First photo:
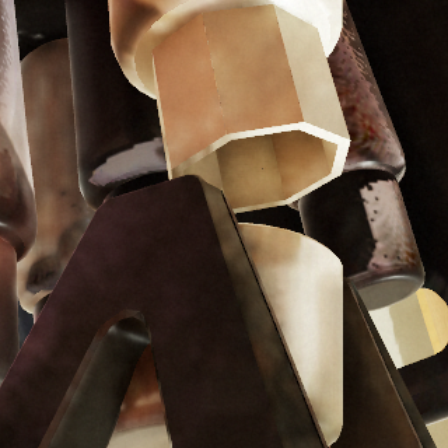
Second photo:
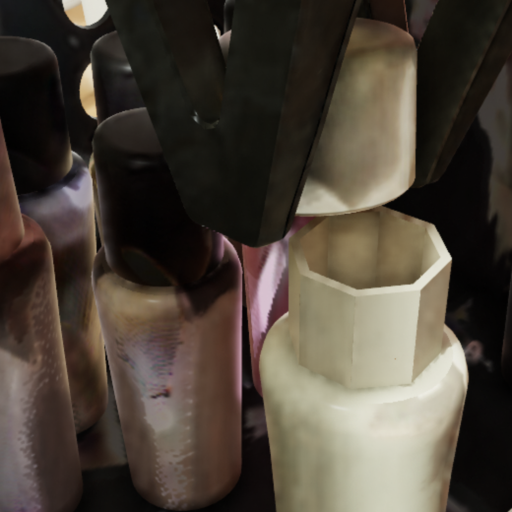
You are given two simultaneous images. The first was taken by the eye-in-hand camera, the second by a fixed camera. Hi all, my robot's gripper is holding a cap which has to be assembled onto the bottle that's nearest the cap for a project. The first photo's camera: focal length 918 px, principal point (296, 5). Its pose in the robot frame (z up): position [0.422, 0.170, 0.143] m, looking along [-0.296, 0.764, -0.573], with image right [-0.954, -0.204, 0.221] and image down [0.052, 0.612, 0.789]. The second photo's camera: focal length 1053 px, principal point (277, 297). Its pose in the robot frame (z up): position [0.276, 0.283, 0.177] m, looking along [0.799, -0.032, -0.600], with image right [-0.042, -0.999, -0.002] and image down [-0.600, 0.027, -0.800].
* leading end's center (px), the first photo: (226, 265)
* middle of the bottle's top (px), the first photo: (260, 172)
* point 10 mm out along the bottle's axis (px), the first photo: (278, 251)
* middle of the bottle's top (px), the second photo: (369, 248)
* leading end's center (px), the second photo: (314, 183)
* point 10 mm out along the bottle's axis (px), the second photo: (372, 185)
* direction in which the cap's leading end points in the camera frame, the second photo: [0.02, 0.91, 0.41]
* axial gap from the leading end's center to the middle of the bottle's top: 7.9 mm
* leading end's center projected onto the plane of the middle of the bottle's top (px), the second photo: (313, 231)
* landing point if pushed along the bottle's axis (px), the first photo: (215, 204)
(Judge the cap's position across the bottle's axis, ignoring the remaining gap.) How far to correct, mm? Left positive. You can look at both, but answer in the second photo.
-7.8 mm
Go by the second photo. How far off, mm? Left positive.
7.8 mm
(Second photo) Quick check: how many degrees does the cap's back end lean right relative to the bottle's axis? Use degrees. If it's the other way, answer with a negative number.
-2
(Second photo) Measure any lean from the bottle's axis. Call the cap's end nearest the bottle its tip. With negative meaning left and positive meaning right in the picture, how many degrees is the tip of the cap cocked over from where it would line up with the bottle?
2°
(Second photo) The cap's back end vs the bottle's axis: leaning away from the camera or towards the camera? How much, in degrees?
away, 12°
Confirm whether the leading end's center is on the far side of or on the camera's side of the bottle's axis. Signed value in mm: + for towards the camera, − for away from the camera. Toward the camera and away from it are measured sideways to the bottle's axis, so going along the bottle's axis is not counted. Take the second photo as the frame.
-3.6
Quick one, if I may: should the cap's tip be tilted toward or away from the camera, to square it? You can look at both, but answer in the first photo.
Toward
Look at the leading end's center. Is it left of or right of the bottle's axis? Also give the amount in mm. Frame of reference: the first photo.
left, 6.1 mm
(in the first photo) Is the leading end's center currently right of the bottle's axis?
no
